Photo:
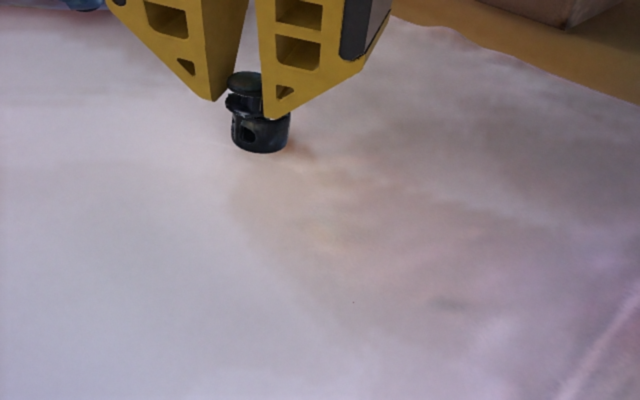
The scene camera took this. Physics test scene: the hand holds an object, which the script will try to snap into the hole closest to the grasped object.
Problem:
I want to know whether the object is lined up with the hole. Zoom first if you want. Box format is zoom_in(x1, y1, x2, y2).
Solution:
zoom_in(180, 40, 310, 170)
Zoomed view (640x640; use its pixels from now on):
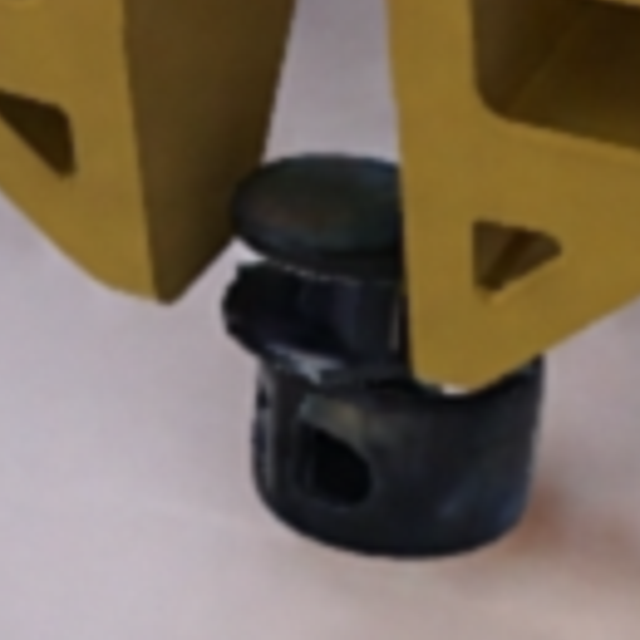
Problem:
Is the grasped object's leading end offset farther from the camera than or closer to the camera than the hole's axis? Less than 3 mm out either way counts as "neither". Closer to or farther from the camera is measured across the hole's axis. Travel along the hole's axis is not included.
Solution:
neither
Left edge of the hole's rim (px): x=287, y=325
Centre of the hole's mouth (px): x=405, y=337
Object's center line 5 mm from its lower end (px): x=345, y=245
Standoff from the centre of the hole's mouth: 1.0 mm
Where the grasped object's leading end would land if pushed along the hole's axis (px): x=337, y=341
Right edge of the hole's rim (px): x=522, y=349
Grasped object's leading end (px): x=338, y=325
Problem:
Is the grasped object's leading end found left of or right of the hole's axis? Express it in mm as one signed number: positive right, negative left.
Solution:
-3.8
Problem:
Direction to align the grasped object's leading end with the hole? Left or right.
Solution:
Right
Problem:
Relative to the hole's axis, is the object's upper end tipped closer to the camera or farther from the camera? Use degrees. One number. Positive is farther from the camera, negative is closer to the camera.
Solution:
-1
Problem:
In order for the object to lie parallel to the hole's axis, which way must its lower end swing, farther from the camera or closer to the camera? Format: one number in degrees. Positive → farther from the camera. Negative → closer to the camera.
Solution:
-1
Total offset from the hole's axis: 4.1 mm
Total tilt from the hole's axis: 1 deg
